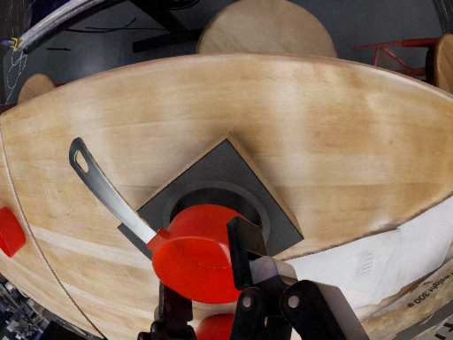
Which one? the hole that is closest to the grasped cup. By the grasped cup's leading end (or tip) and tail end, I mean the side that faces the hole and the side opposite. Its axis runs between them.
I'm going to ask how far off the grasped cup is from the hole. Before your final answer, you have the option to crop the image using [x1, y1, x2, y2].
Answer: [140, 150, 300, 310]
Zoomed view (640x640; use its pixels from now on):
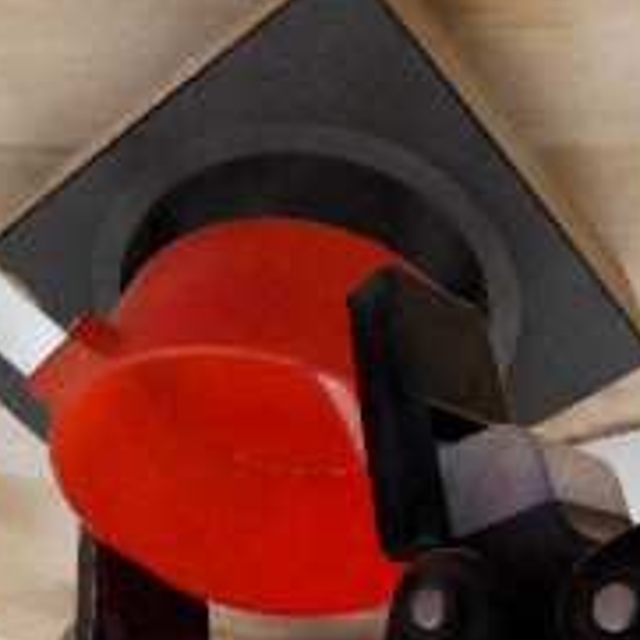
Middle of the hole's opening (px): (300, 322)
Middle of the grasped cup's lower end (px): (292, 360)
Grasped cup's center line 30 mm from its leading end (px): (258, 493)
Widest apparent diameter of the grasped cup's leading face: 347 px
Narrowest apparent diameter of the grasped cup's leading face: 253 px
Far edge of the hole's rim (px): (272, 448)
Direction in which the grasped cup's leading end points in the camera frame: [0.11, -0.37, 0.92]
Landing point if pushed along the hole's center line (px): (296, 341)
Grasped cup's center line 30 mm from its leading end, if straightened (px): (263, 488)
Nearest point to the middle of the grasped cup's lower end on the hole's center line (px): (296, 341)
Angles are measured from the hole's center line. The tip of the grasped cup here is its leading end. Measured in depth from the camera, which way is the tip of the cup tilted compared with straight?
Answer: Toward the camera
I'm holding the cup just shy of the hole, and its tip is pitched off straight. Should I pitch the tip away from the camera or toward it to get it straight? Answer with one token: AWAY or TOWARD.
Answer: AWAY
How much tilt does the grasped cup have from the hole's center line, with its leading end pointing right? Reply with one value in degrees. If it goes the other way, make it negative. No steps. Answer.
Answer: +1
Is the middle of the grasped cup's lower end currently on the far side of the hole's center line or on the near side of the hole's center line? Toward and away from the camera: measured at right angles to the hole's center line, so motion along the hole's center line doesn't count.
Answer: Far side
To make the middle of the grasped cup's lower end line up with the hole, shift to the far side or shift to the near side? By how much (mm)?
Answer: Near side, 4.3 mm
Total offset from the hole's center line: 4.3 mm
